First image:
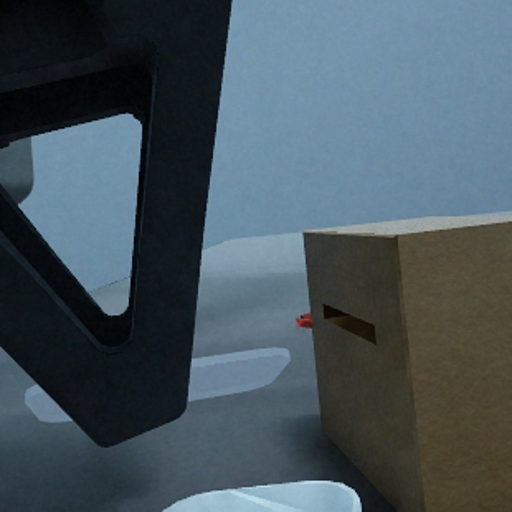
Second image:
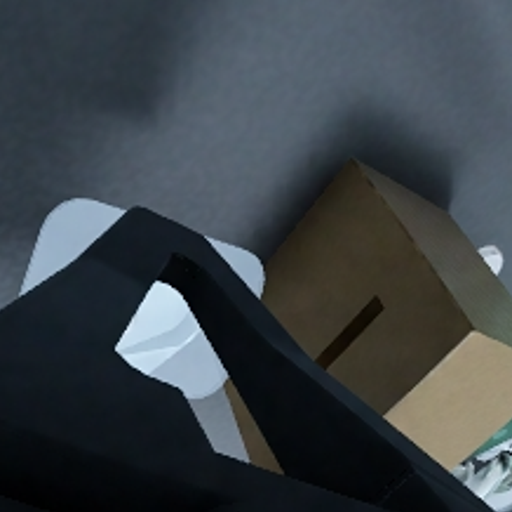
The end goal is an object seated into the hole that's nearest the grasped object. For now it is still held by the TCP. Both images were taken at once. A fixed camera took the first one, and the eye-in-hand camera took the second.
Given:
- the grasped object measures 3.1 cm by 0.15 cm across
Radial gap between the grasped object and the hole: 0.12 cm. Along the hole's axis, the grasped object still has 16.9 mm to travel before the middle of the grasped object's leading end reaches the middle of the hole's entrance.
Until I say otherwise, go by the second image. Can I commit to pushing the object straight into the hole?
No. Roll the object 26° clockwise, as seen from its tail end. Move the object 7.8 mm to the near side. Then guide it straight in.
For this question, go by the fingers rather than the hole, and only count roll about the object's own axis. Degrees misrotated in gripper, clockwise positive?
-27°
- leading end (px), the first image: (280, 367)
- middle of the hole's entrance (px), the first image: (346, 321)
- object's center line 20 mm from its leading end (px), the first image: (182, 383)
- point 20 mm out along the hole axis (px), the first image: (258, 335)
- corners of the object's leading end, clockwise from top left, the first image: (293, 347), (294, 355), (270, 384), (269, 378)
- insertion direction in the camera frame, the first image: [0.95, -0.08, 0.30]
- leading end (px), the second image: (244, 332)
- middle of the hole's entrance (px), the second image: (327, 357)
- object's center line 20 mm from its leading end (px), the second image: (161, 310)
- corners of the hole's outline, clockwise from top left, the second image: (376, 294), (384, 308), (281, 414), (275, 400)
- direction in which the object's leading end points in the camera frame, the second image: [0.88, 0.21, 0.43]
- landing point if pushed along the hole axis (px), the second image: (303, 349)
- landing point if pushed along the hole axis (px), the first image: (356, 354)
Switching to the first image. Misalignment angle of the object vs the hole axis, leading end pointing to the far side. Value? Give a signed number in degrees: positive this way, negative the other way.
1
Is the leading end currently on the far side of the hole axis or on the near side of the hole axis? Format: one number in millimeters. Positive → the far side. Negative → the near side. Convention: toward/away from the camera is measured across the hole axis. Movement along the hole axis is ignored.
-3.1
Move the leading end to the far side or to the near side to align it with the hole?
far side
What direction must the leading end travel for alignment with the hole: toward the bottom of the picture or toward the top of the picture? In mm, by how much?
up, 7.2 mm
